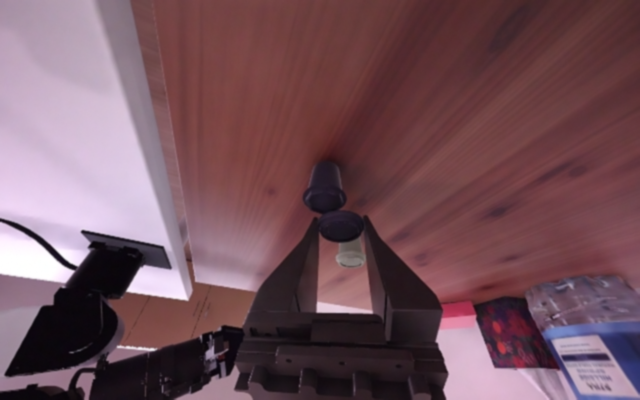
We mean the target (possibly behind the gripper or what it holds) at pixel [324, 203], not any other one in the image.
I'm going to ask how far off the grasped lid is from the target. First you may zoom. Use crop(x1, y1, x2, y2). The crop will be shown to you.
crop(280, 160, 410, 290)
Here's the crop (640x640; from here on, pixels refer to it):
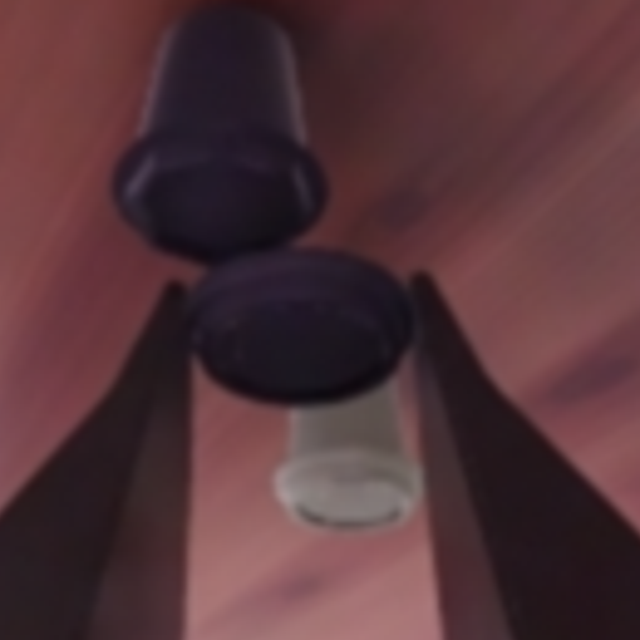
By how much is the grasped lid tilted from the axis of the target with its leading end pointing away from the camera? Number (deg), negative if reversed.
1
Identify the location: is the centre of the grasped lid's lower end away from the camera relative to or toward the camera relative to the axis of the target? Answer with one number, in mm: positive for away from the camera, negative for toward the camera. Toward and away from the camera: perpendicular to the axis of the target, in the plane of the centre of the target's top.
5.4
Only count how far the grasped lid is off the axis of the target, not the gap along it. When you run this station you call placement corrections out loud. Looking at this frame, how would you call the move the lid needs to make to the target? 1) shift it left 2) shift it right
1
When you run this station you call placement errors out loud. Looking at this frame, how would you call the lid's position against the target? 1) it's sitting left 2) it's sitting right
2
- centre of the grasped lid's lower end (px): (298, 317)
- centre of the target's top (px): (217, 214)
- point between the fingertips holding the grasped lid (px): (303, 307)
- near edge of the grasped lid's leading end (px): (303, 245)
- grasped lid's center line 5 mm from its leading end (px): (298, 345)
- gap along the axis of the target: 15.8 mm
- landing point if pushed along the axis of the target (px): (296, 236)
